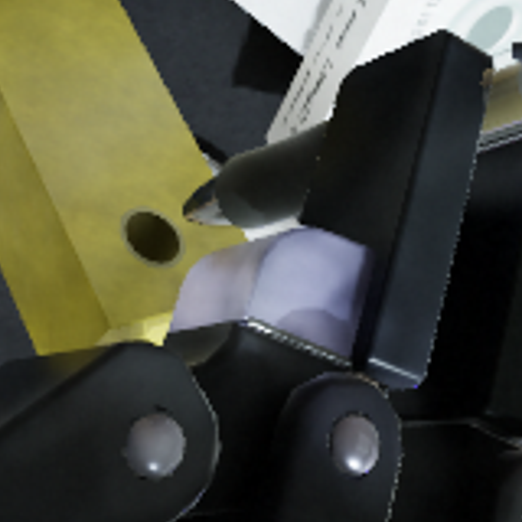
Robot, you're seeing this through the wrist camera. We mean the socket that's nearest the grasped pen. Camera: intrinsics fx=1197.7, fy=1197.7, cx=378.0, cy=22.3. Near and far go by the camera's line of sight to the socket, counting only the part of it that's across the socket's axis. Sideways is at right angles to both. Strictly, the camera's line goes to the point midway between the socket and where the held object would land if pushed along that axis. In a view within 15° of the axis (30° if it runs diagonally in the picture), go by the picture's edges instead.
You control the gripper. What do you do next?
Swing the grasped pen's back end 14° left and 23° away from the camera, pivoting on its leading end. Shift the grasped pen 2.0 mm left and 3.3 mm toward the camera. Then slide it straight in.
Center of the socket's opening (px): (152, 237)
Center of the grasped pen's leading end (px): (192, 210)
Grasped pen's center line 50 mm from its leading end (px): (372, 148)
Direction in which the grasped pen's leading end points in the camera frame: [-0.58, 0.28, 0.77]
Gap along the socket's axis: 6.6 mm
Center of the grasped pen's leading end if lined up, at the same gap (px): (173, 213)
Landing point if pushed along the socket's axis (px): (172, 234)
